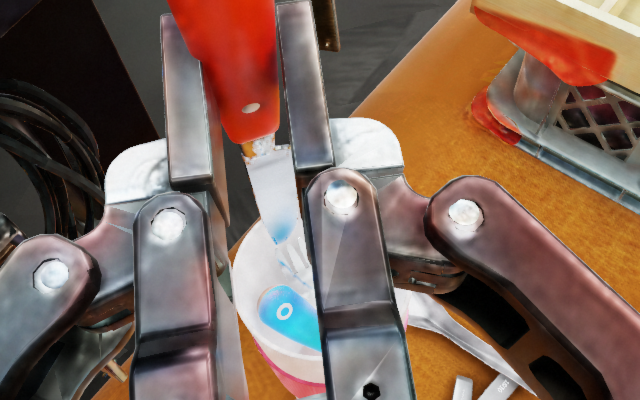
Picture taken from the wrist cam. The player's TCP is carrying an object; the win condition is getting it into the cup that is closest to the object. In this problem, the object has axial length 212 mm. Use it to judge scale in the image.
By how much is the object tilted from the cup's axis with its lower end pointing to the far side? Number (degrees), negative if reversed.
17
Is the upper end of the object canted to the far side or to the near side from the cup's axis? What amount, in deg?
near side, 17°
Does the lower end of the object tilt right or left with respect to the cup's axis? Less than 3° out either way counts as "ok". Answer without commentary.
ok
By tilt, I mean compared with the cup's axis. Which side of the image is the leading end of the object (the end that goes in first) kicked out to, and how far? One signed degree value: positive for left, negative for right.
2°
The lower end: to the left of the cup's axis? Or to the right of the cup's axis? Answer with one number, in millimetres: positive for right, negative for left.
-15.3
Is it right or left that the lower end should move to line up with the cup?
right
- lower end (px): (280, 243)
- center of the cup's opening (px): (321, 271)
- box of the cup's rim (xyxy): [236, 199, 409, 356]
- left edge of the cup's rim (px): (237, 293)
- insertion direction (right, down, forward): [0.10, 0.54, 0.83]
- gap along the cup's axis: 34.8 mm
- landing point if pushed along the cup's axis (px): (290, 277)
